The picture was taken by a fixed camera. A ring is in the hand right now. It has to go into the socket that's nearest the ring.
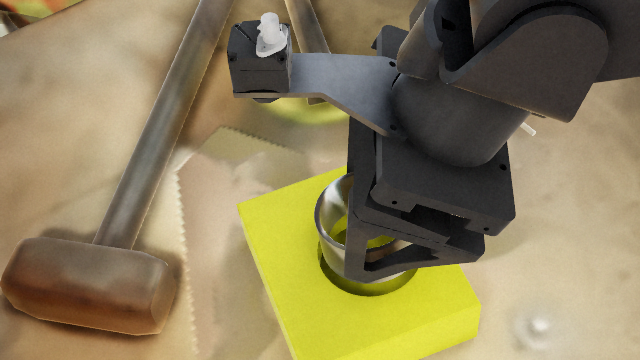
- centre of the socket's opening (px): (369, 249)
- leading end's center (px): (371, 241)
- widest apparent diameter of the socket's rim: 105 px
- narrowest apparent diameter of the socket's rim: 90 px
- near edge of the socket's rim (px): (372, 296)
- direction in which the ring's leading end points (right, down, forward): [0.15, 0.63, 0.76]
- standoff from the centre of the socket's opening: 4 mm
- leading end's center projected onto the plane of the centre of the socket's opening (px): (372, 245)
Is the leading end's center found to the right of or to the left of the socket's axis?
right
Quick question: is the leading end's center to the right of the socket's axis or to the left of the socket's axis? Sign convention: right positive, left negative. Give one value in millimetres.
1
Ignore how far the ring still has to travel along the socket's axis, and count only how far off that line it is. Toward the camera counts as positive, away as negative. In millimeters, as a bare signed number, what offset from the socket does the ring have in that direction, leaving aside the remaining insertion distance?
-3
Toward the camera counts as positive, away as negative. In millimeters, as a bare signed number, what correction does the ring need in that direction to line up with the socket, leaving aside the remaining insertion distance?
3
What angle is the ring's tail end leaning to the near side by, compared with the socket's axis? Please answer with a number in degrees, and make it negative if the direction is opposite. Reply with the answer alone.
-4
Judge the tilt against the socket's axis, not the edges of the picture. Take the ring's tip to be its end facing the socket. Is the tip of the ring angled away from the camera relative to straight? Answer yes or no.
no
